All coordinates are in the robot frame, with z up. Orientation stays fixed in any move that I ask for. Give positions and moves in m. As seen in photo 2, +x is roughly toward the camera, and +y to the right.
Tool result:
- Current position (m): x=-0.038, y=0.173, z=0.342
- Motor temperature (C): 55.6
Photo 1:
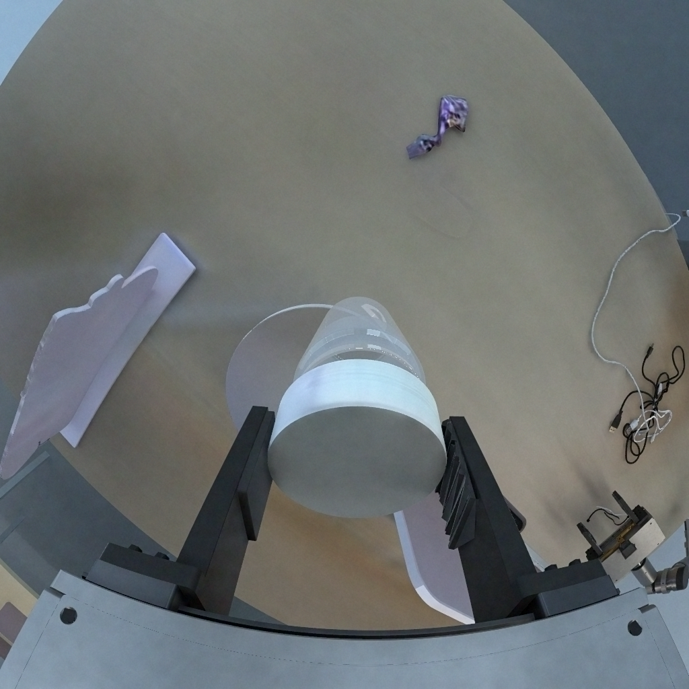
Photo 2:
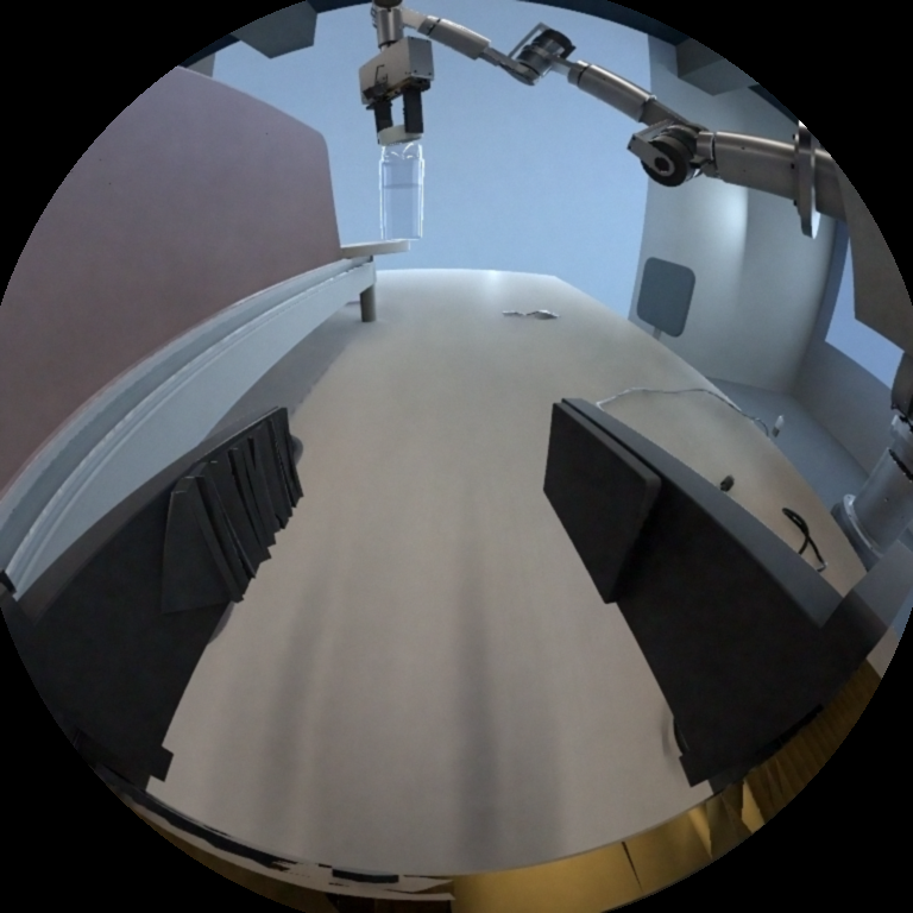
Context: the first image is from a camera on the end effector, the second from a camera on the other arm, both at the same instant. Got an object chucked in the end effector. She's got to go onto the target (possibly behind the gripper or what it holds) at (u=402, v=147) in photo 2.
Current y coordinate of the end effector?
0.173
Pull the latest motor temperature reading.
55.6 C
